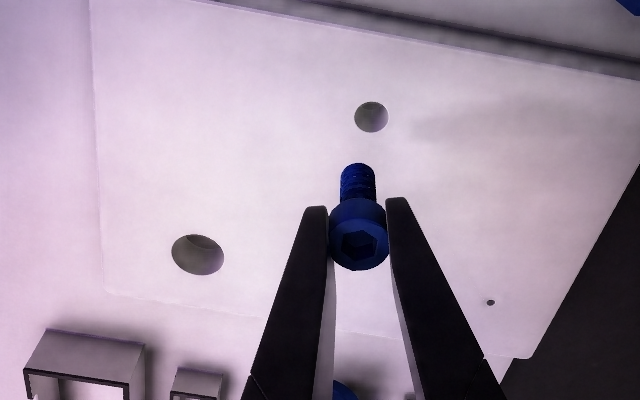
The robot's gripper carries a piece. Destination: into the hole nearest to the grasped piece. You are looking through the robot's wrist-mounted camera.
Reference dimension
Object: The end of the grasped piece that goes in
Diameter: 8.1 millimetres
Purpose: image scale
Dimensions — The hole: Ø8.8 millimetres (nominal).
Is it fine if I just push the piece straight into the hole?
Not yet. Swing the piece's back end 4 deg away from the viewer, pivoting on its leading end. Shift the piece 3.7 mm to the right and 2.5 mm toward the viewer. Then guide it straight in.
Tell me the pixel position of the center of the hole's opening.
(371, 117)
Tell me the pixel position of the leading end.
(357, 176)
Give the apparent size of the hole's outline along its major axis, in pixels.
34 px
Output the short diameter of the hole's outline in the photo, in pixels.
30 px
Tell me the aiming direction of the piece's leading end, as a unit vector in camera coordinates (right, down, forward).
[0.05, -0.51, 0.86]
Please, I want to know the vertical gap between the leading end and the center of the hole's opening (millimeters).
25.8 mm
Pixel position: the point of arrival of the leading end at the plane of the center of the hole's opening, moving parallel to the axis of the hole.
(357, 126)
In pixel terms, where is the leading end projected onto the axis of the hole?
(373, 167)
